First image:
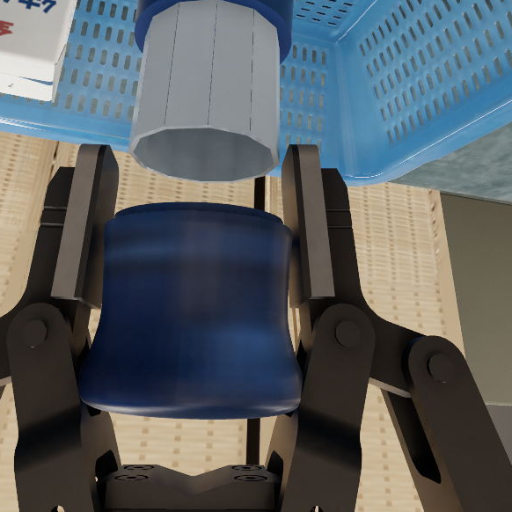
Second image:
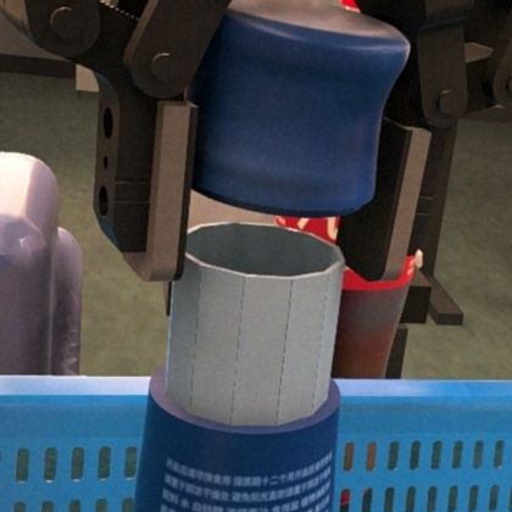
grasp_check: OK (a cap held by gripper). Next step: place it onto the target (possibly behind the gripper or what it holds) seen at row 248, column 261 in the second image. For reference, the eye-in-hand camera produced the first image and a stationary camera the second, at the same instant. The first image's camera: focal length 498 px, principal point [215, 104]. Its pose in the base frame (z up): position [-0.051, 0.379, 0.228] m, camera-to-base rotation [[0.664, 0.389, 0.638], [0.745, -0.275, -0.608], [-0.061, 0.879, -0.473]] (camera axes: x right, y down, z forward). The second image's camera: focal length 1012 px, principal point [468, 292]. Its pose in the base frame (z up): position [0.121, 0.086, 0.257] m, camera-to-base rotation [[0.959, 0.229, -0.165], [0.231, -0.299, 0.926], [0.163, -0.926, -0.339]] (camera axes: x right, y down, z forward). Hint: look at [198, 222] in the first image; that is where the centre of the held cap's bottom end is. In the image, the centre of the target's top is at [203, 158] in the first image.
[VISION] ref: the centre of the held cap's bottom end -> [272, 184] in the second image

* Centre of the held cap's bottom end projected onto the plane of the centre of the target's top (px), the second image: [265, 252]
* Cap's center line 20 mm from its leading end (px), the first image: [195, 310]
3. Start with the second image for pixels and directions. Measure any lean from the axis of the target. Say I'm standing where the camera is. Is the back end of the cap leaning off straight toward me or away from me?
Toward
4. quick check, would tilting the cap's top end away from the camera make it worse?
no
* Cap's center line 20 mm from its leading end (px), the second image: [285, 97]
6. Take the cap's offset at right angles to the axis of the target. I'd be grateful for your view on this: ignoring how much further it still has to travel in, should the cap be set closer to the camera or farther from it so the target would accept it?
farther
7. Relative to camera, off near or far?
Near
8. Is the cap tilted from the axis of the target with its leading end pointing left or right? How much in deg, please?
3.0° left
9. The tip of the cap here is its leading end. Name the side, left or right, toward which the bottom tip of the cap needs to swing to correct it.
right
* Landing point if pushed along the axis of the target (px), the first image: [203, 162]
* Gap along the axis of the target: 16 mm
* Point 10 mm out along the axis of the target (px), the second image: [265, 206]
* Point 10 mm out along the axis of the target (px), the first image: [201, 195]
